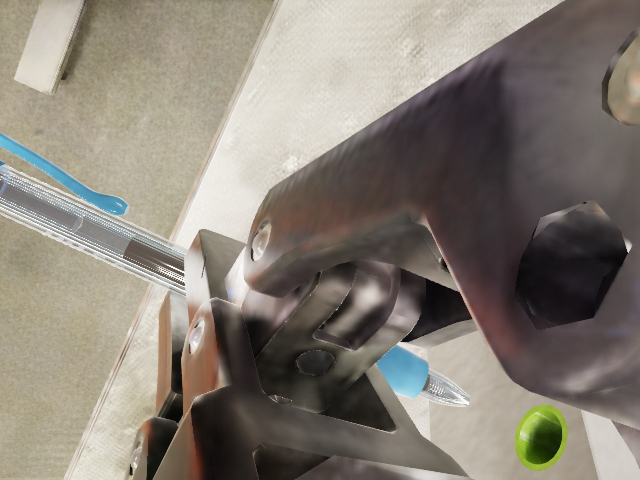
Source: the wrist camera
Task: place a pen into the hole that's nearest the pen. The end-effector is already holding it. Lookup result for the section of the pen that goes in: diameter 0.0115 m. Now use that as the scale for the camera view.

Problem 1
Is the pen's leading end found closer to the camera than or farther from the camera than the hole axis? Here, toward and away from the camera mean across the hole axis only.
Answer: farther

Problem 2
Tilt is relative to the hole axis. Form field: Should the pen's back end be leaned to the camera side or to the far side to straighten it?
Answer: The back end should be leaned 9° to the camera side.

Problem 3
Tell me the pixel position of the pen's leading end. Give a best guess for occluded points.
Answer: (466, 401)

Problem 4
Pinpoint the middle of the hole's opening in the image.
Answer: (539, 436)

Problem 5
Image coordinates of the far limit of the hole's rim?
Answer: (521, 427)

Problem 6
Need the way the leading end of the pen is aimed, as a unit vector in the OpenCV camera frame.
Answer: [0.89, 0.43, 0.15]

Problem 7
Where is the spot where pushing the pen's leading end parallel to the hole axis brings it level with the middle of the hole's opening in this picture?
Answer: (534, 434)

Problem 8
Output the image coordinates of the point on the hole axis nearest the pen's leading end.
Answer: (471, 403)
